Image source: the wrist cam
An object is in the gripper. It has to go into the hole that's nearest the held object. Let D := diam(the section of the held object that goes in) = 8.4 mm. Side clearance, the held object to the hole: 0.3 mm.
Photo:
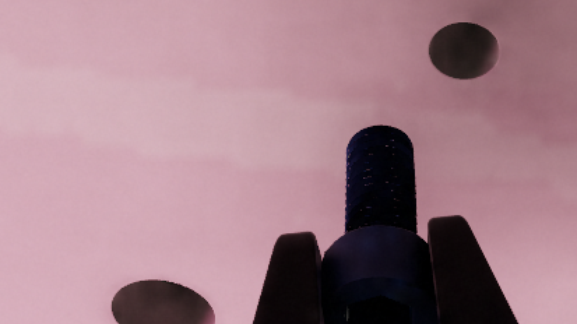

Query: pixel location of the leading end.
[379, 148]
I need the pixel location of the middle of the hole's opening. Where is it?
[464, 51]
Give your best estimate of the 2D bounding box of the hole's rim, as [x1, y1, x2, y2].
[429, 23, 498, 78]
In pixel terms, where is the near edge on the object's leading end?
[381, 121]
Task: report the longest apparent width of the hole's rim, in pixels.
69
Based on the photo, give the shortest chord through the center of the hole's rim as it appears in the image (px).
55
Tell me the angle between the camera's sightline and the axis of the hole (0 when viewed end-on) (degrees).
36.9
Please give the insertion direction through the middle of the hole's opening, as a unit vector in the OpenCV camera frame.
[0.04, -0.68, 0.73]
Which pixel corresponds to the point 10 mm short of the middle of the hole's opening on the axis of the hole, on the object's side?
[462, 100]
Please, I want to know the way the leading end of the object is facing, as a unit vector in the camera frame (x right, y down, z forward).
[-0.04, -0.65, 0.76]
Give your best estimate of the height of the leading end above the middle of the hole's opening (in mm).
14.9
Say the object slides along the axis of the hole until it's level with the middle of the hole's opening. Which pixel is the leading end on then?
[388, 73]
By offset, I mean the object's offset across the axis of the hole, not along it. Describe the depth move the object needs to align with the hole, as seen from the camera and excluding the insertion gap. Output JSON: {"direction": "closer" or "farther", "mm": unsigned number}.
{"direction": "closer", "mm": 4.6}
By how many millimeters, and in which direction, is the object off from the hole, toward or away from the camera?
4.6 mm away from the camera
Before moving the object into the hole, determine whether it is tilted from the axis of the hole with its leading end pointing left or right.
left
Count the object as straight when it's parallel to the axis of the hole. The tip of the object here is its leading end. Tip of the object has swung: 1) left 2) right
1
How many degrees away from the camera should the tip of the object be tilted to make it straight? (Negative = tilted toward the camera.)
-3.1°
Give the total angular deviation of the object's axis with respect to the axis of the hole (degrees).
5.4
